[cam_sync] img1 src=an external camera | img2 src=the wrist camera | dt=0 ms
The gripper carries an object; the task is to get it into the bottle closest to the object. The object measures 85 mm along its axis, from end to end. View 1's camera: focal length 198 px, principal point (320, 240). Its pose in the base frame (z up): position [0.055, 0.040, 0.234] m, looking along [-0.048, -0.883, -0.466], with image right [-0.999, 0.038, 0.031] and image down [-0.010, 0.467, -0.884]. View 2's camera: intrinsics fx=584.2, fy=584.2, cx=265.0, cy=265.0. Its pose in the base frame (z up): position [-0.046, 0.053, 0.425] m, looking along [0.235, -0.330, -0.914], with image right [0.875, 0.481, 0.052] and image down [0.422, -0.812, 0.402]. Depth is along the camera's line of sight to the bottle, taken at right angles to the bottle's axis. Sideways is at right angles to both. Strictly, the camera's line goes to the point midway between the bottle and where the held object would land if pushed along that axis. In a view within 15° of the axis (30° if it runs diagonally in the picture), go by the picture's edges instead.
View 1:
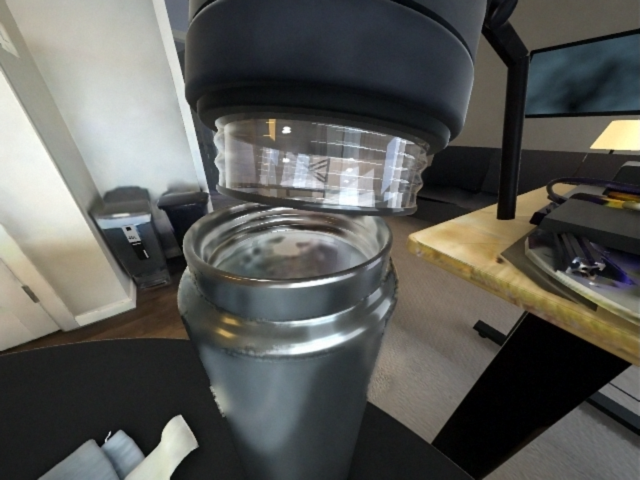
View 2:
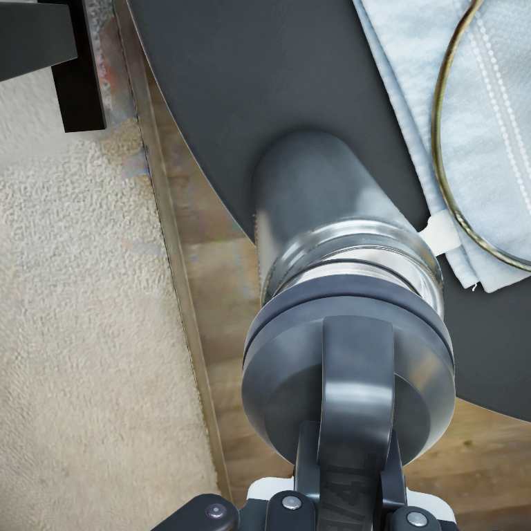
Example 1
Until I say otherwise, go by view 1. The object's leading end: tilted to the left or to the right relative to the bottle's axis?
left
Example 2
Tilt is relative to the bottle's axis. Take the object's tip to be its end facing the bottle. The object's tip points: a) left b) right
a
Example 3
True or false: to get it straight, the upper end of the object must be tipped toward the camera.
True
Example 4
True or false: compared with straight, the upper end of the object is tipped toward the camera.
False
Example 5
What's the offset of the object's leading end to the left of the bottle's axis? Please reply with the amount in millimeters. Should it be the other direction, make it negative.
-9
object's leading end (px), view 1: (318, 198)
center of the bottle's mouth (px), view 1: (294, 221)
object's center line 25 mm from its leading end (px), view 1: (326, 123)
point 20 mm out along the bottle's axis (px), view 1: (292, 167)
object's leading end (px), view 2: (346, 326)
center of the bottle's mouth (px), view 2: (360, 323)
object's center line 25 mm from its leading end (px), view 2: (346, 365)
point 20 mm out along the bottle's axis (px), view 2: (370, 347)
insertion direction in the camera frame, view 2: [-0.05, -0.40, 0.91]
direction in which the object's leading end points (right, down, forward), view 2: [0.12, -0.51, 0.85]
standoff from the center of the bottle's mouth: 9 mm
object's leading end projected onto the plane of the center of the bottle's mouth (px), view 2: (342, 315)
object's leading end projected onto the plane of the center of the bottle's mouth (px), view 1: (317, 221)
